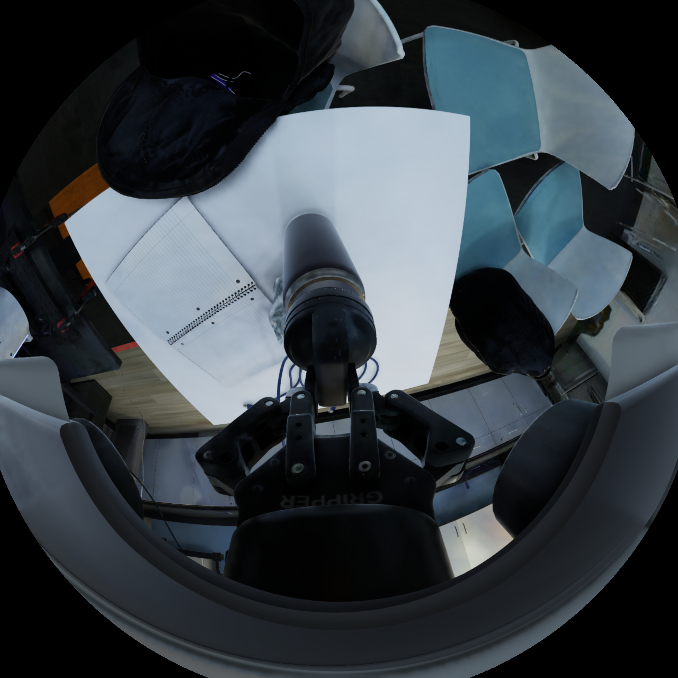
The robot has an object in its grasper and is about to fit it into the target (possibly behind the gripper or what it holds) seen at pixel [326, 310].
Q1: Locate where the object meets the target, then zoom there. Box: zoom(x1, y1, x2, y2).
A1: zoom(210, 180, 430, 400)
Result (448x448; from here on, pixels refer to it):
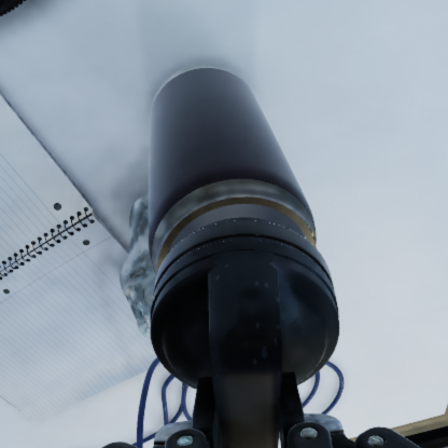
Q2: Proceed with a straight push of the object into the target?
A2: Not yet. Swing the object's rear end 7° right, pivoting on its leading end. Move the object 5.2 mm farther from the camera. Then guide it straight in.
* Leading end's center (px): (243, 283)
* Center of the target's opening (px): (238, 266)
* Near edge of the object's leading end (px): (228, 218)
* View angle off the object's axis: 40°
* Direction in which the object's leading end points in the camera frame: [-0.05, -0.70, 0.72]
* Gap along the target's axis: 18.9 mm
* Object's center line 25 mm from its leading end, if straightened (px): (252, 322)
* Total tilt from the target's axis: 7°
